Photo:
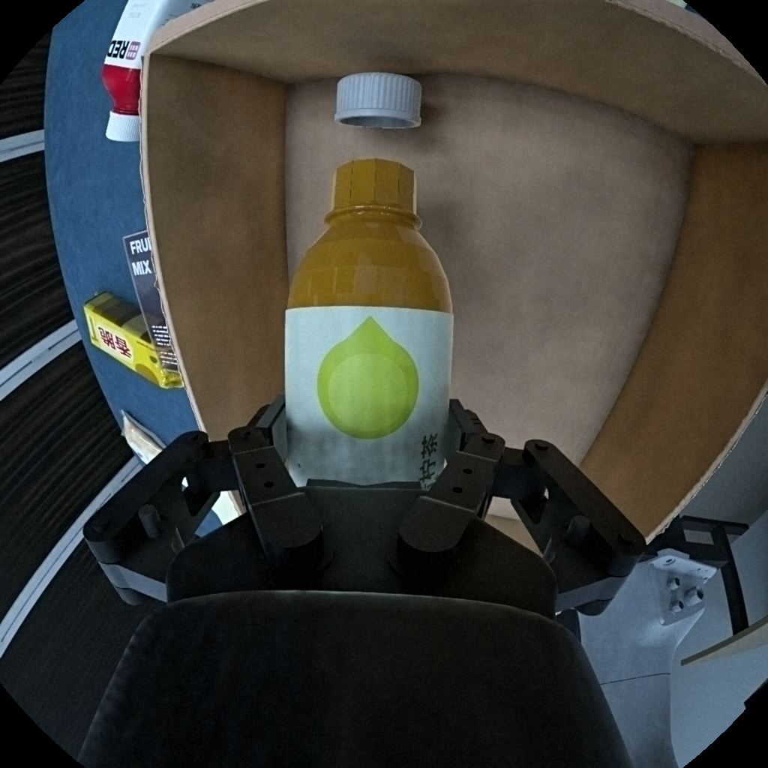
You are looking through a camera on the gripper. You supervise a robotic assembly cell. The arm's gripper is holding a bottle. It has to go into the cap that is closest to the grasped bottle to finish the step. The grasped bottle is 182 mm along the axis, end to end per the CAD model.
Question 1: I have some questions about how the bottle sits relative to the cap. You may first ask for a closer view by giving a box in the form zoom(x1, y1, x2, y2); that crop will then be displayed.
zoom(90, 20, 520, 450)
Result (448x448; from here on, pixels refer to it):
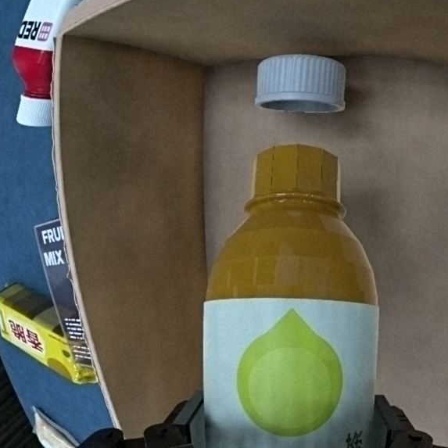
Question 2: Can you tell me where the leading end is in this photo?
(297, 164)
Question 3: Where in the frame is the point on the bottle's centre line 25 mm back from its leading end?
(294, 219)
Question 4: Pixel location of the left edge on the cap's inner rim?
(259, 105)
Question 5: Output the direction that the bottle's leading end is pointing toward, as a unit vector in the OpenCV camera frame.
[0.03, -0.99, -0.15]
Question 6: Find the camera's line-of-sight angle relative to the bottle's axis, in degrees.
64
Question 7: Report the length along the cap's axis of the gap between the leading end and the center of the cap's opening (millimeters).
29.0
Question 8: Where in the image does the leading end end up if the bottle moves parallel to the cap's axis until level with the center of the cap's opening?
(300, 98)
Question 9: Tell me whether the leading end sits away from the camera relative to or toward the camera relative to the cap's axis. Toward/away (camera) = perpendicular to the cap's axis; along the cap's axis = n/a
toward
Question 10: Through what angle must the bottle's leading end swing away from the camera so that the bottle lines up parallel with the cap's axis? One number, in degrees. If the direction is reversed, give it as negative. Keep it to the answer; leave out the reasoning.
-27
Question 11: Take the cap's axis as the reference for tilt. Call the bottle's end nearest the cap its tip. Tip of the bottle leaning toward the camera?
No
